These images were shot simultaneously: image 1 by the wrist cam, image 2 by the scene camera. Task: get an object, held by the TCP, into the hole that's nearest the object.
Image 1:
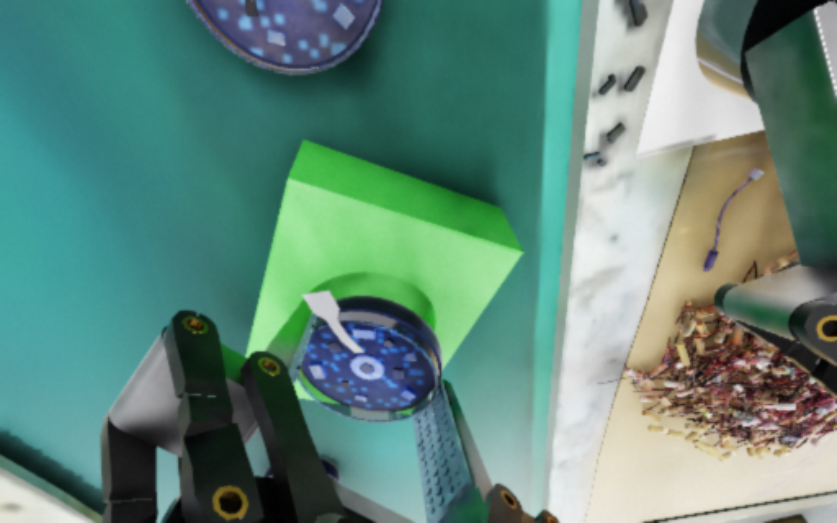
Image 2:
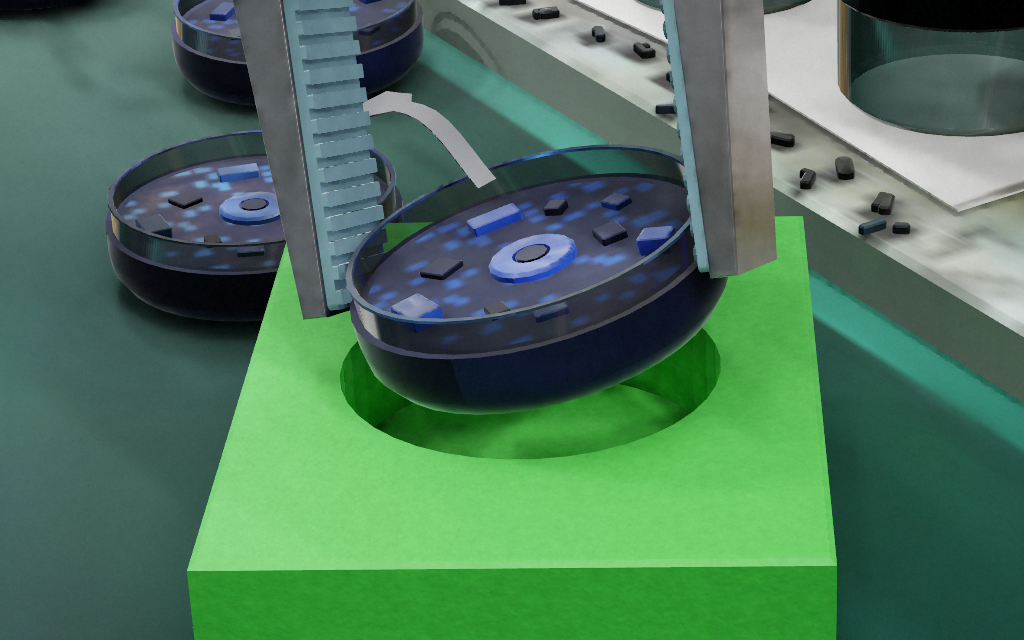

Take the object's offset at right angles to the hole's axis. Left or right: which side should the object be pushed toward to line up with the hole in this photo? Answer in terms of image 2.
left

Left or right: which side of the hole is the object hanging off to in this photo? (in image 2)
right

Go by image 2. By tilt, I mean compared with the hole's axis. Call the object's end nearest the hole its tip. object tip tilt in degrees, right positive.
13

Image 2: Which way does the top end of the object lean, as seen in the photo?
Left

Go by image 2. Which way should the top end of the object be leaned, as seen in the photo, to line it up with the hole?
Right

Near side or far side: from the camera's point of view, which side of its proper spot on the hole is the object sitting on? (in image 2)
Near side

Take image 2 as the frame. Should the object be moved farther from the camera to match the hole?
Yes

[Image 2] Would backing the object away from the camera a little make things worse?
No
